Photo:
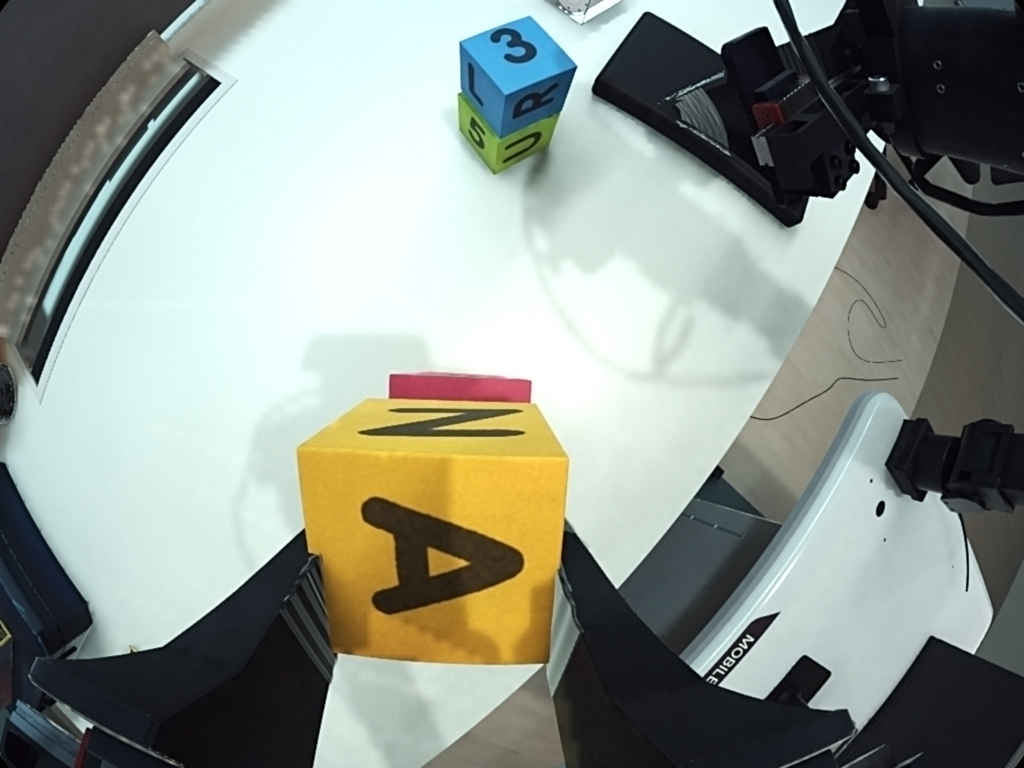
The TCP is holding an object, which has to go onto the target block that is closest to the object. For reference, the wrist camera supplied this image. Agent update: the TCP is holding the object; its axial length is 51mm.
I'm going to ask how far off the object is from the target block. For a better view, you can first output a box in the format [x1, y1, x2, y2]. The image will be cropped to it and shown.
[290, 300, 610, 620]
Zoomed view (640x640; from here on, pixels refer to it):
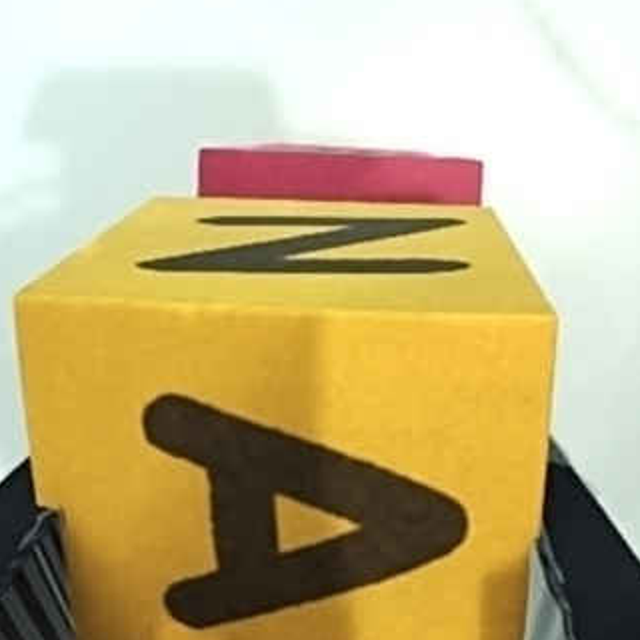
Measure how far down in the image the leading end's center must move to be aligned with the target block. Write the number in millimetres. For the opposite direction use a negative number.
-5.5
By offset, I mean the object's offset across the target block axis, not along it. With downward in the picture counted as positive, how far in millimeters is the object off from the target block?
+5.5 mm
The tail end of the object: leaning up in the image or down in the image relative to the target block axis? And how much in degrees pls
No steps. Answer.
7° down
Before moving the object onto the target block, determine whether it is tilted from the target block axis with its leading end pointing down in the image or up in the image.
up
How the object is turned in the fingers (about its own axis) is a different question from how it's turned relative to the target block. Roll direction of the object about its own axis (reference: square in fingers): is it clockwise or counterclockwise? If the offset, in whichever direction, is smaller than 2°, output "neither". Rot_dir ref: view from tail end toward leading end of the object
neither
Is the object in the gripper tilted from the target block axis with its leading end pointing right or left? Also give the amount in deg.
1° right
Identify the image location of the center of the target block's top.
(335, 297)
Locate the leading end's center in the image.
(320, 362)
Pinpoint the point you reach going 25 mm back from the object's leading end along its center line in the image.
(304, 436)
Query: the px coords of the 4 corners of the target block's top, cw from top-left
(197, 146), (485, 158), (471, 436), (194, 425)
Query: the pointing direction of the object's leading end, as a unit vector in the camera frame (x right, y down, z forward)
[-0.06, -0.14, 0.99]
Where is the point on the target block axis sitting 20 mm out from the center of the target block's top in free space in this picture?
(330, 320)
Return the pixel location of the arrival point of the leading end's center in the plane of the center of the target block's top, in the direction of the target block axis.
(327, 328)
